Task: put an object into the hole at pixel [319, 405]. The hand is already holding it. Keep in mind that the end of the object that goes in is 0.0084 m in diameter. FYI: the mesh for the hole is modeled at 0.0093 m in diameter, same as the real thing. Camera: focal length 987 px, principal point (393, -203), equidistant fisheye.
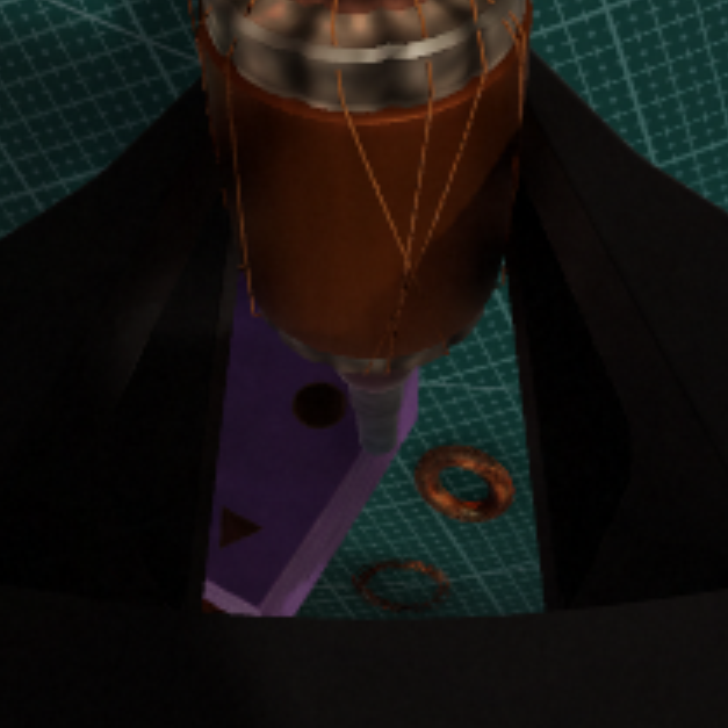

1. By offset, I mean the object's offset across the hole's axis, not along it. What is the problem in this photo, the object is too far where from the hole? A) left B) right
B
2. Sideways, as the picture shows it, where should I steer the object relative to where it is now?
Further left
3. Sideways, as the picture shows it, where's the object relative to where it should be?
Too far right
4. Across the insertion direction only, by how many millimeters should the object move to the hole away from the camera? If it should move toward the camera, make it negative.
+14 mm
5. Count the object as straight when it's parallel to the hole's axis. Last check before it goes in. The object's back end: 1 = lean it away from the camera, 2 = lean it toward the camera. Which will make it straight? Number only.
2
